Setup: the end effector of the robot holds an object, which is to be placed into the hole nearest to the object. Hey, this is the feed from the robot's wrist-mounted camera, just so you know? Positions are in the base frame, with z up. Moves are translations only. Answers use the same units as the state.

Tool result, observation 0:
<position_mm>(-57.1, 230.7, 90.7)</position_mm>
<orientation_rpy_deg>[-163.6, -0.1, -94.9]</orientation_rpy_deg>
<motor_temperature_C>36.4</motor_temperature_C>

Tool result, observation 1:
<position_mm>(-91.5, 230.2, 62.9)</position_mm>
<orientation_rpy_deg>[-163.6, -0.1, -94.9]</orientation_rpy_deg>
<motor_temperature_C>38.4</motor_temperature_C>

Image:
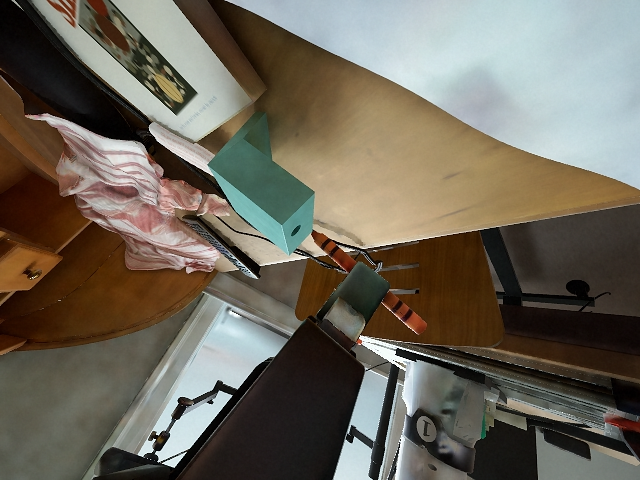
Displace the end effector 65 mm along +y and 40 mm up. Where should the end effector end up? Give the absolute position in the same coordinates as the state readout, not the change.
(-91.5, 295.2, 102.9)
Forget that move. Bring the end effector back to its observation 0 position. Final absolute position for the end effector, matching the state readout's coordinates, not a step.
(-57.1, 230.7, 90.7)
